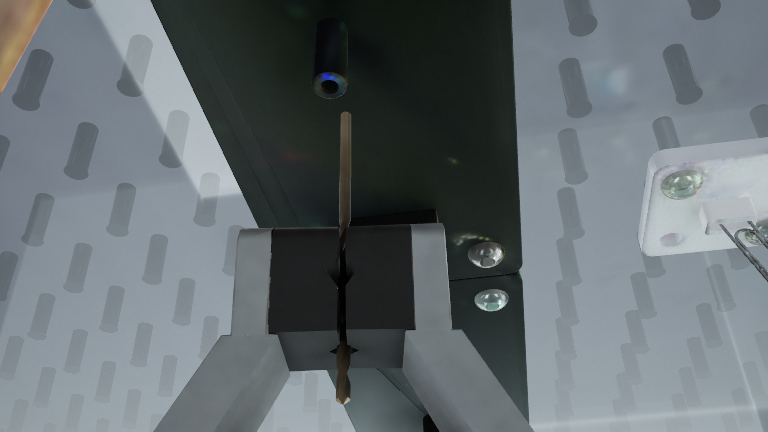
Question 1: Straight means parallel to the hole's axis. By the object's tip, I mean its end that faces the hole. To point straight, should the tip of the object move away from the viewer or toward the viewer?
toward

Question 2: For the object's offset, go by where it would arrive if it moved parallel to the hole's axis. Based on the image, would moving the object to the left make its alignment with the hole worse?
No

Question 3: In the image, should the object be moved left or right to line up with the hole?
Left

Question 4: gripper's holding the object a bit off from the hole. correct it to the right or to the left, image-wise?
to the left
